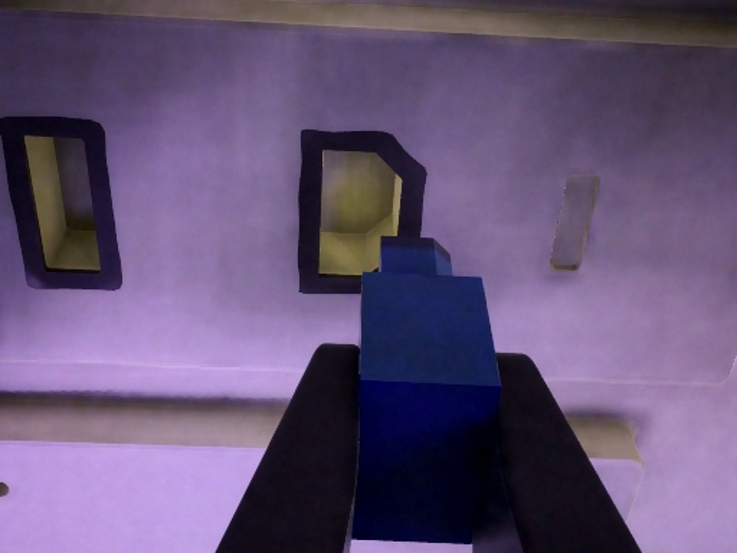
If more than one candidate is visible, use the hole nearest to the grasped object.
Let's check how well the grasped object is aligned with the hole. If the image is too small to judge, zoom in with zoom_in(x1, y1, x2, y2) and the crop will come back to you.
zoom_in(60, 0, 510, 450)
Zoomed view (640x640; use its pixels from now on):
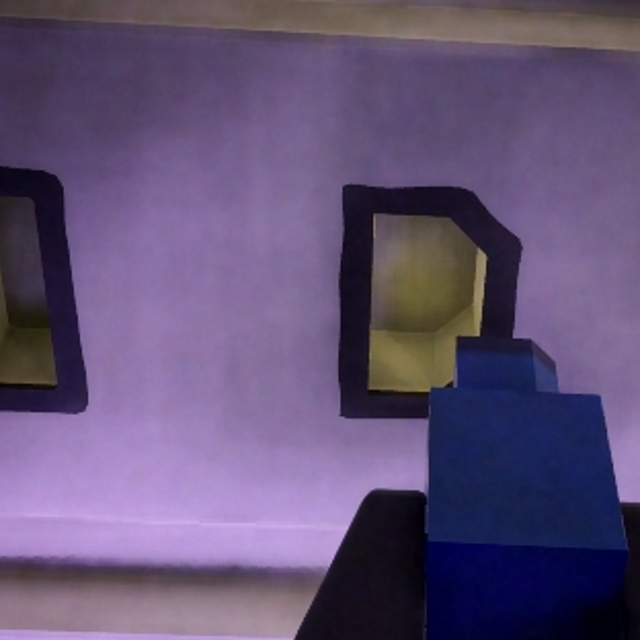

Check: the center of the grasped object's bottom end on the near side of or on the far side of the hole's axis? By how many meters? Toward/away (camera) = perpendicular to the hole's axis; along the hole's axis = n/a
Far side, 0.004 m

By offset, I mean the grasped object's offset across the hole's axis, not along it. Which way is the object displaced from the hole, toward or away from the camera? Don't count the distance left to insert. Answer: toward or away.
away

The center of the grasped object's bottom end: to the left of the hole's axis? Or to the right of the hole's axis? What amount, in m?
Right, 0.006 m

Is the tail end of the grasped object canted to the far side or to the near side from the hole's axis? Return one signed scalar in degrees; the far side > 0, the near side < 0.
1.0

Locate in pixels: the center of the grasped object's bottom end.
(498, 422)

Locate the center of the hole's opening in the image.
(426, 311)

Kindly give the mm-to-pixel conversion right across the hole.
11.3

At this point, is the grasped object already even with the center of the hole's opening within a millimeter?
No

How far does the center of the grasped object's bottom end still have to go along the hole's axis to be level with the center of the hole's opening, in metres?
0.013 m

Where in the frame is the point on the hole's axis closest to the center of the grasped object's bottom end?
(428, 390)

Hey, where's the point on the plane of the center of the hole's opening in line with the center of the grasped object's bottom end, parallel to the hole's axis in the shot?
(490, 341)
